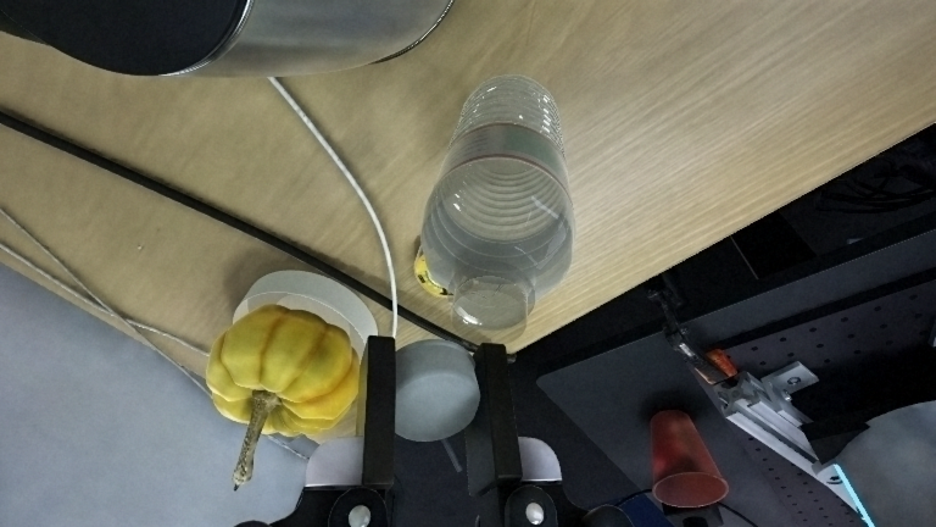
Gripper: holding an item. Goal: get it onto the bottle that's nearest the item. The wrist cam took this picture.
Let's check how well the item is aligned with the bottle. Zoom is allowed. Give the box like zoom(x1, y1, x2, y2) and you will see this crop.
zoom(300, 190, 580, 470)
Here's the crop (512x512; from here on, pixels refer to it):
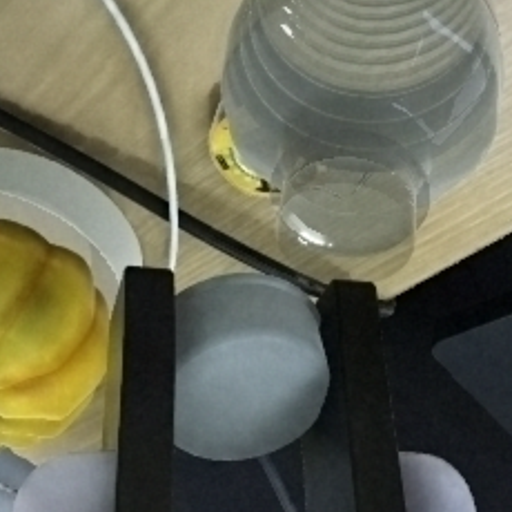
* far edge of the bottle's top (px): [337, 257]
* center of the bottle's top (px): [348, 209]
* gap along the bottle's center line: 29.5 mm
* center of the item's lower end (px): [234, 343]
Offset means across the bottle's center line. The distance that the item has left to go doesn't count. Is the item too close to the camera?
No.
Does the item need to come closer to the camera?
Yes.
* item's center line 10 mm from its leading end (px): [242, 390]
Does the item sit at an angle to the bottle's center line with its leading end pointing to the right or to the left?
left
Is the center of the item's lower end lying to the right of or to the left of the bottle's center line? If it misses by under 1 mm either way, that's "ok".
left
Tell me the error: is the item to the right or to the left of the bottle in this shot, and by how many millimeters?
To the left, 15.6 millimeters
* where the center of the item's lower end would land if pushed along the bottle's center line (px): [262, 219]
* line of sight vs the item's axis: 44 degrees
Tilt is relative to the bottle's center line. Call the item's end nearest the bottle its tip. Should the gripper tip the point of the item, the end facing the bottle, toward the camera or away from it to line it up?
Toward the camera
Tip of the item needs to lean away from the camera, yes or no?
No
